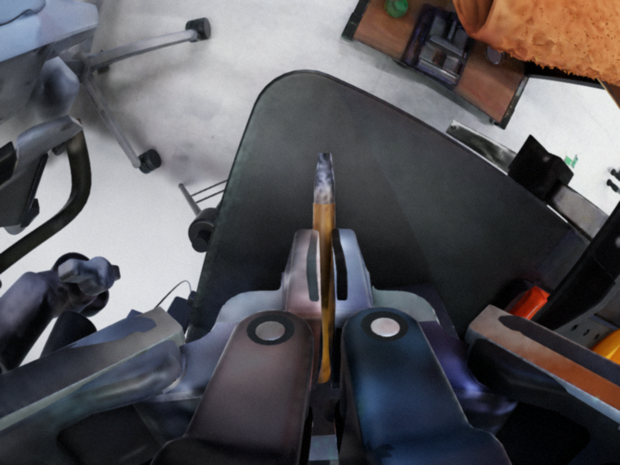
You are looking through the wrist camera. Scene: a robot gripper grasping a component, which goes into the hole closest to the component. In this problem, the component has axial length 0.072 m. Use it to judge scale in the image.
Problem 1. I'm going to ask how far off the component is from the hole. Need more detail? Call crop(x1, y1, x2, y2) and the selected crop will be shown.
crop(250, 270, 400, 420)
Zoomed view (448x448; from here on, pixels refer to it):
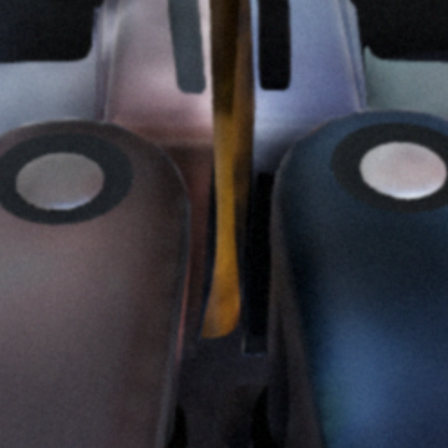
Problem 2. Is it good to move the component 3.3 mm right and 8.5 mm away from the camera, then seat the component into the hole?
No. That move goes the wrong way. Tilt the component's back end 9° left and 12° toward the camera, pivoting on its leading end. Move the component 3.3 mm right and 8.5 mm toward the camera. Then push it straight in.
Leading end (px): (211, 324)
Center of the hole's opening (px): (258, 418)
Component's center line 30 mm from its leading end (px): (216, 98)
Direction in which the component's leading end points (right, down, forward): [0.00, 0.97, 0.26]
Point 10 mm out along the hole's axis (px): (251, 376)
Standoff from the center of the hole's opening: 9.3 mm
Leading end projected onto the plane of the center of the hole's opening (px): (219, 365)
